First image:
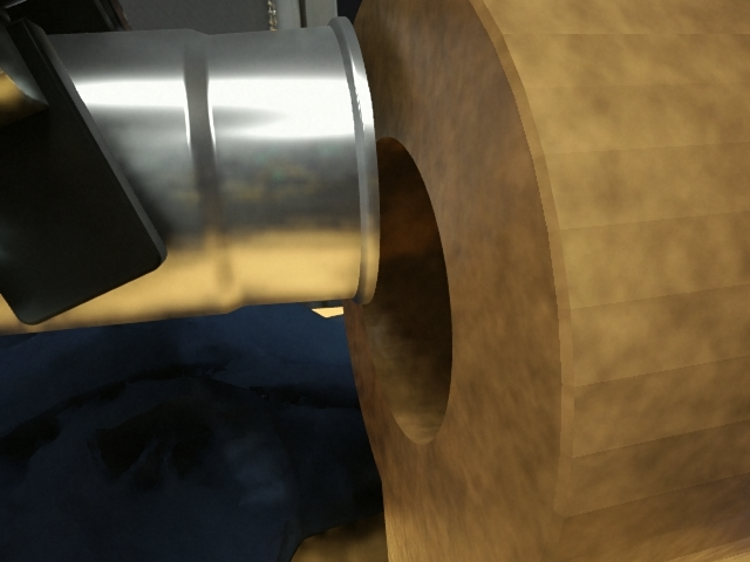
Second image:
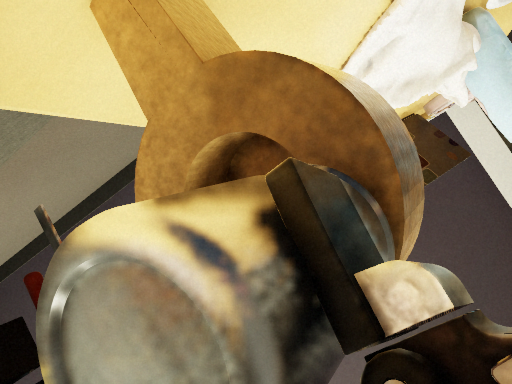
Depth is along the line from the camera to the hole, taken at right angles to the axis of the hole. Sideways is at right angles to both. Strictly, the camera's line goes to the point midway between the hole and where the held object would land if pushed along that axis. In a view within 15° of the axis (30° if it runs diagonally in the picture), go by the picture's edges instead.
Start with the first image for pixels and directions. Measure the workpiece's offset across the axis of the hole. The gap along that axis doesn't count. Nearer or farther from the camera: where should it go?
nearer
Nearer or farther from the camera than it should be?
farther
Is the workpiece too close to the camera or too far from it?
Too far
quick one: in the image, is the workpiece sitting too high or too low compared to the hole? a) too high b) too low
a
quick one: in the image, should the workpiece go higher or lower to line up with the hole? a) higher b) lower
b
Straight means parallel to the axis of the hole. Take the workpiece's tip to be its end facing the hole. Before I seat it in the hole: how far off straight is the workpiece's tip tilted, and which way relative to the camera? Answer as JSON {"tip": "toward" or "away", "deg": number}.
{"tip": "toward", "deg": 4.2}
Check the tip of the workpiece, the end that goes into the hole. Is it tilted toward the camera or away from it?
Toward the camera
